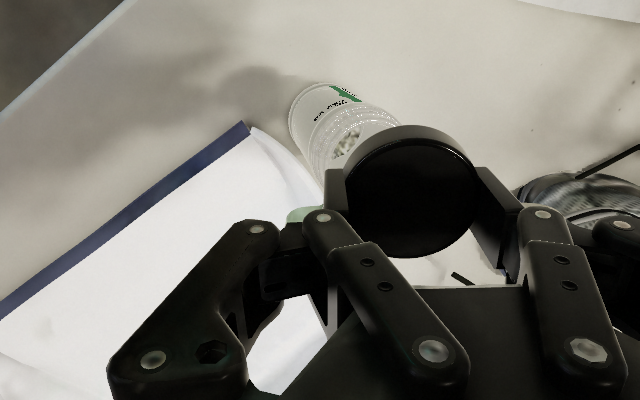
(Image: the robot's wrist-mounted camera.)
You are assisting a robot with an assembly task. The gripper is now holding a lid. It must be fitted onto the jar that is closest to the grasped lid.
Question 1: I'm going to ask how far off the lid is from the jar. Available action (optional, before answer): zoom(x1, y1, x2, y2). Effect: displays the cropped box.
zoom(240, 30, 510, 300)
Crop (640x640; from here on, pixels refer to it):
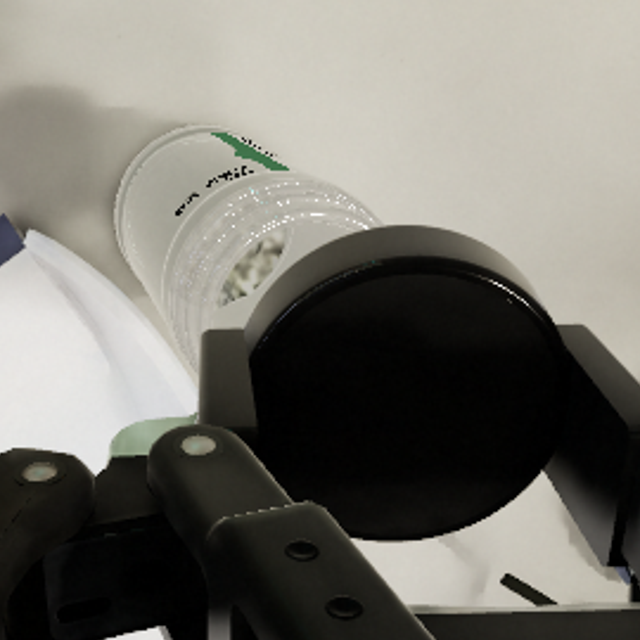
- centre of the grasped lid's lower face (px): (391, 371)
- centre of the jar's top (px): (310, 321)
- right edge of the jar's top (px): (418, 314)
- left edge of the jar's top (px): (197, 328)
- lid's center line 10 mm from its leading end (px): (400, 403)
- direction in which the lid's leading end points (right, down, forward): [0.03, -0.51, 0.86]
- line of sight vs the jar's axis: 25°
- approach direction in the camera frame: [-0.20, -0.37, 0.91]
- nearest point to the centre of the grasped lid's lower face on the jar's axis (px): (370, 380)
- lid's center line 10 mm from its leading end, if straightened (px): (416, 394)
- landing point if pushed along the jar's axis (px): (328, 314)

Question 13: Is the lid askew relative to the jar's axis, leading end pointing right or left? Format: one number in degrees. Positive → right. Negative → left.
13

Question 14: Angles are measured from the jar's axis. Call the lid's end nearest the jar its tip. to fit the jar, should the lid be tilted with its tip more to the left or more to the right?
left

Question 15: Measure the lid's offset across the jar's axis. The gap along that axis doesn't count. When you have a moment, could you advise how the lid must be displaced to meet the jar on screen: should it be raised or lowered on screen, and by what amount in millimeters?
Lowered, 1.2 mm

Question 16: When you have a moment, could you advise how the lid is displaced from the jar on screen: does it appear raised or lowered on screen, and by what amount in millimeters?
Raised, 1.2 mm

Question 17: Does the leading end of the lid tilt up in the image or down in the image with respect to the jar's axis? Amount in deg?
up, 8°

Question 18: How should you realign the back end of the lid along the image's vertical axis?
Tilt it up
